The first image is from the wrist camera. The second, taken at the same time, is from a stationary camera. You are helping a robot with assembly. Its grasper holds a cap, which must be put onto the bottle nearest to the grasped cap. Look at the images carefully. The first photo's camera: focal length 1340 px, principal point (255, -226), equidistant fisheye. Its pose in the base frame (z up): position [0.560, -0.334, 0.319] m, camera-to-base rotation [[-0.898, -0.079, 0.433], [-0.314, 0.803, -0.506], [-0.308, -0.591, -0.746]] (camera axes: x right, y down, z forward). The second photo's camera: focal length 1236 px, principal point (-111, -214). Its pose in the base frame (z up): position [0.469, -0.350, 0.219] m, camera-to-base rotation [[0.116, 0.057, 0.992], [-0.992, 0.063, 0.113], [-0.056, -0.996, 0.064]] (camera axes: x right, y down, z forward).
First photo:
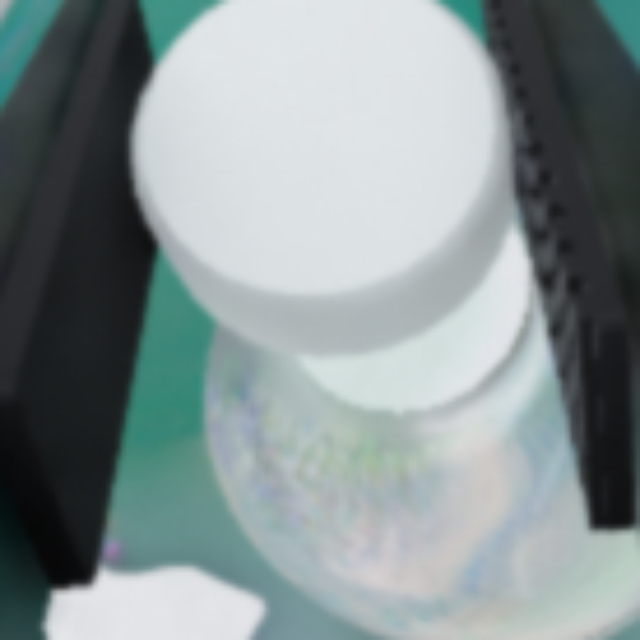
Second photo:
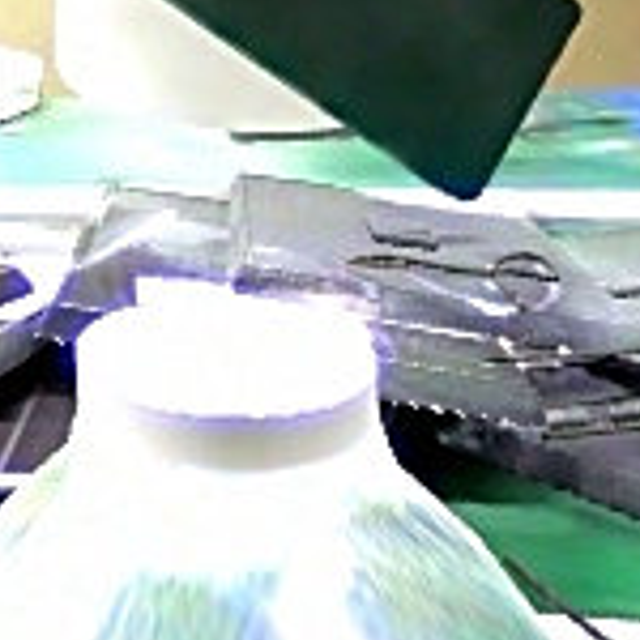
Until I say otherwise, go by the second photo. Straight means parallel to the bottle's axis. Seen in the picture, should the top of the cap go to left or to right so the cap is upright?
left
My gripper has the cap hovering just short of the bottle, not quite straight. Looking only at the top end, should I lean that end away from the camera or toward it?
Away from the camera.
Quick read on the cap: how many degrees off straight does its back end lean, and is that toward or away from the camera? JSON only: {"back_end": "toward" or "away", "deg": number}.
{"back_end": "toward", "deg": 7}
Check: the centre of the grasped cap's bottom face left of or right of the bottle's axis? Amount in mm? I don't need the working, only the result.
Right, 2.5 mm
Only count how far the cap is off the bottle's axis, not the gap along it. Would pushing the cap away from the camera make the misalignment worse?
Yes
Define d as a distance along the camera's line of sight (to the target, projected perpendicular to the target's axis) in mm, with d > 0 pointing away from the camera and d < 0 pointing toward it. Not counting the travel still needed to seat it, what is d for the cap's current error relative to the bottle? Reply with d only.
1.9
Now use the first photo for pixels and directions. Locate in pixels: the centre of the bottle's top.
(403, 290)
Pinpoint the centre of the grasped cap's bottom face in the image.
(337, 192)
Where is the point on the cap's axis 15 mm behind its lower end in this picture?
(318, 134)
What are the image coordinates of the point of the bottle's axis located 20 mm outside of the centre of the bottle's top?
(362, 242)
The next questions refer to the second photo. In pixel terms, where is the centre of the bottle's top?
(221, 350)
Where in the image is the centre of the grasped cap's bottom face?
(225, 75)
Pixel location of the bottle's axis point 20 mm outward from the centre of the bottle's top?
(207, 156)
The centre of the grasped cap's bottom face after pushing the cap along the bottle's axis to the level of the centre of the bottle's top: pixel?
(245, 344)
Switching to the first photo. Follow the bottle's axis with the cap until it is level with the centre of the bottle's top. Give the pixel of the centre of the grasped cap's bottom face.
(397, 267)
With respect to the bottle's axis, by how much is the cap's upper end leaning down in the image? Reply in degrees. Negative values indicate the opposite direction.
-1
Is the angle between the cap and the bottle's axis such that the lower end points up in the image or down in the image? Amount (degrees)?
Down, 1 degree
